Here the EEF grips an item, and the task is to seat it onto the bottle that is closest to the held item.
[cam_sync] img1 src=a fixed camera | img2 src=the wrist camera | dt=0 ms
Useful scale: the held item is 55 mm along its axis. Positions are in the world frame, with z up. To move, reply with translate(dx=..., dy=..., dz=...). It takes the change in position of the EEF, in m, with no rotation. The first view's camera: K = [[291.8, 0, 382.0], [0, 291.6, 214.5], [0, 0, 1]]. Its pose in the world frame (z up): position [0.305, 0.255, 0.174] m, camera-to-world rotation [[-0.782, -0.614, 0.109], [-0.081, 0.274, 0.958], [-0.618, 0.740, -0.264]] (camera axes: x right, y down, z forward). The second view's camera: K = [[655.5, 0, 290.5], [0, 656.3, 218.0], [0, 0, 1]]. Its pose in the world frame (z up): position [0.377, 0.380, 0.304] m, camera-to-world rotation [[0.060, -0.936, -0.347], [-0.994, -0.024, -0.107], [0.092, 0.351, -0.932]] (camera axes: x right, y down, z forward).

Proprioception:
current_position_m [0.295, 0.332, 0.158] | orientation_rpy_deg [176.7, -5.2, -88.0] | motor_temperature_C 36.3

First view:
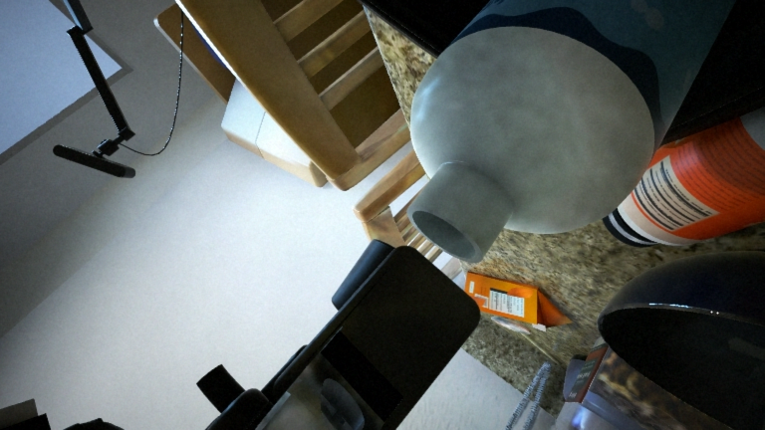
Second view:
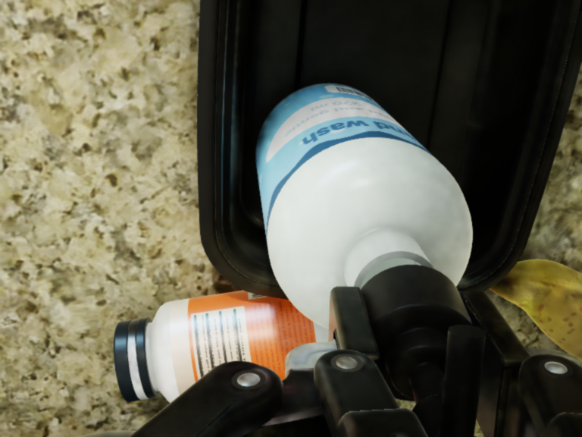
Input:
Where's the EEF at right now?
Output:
[0.295, 0.332, 0.158]
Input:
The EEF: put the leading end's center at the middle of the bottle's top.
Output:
translate(dx=0.000, dy=0.000, dz=-0.011)
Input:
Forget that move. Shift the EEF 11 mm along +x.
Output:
translate(dx=0.011, dy=0.000, dz=0.000)
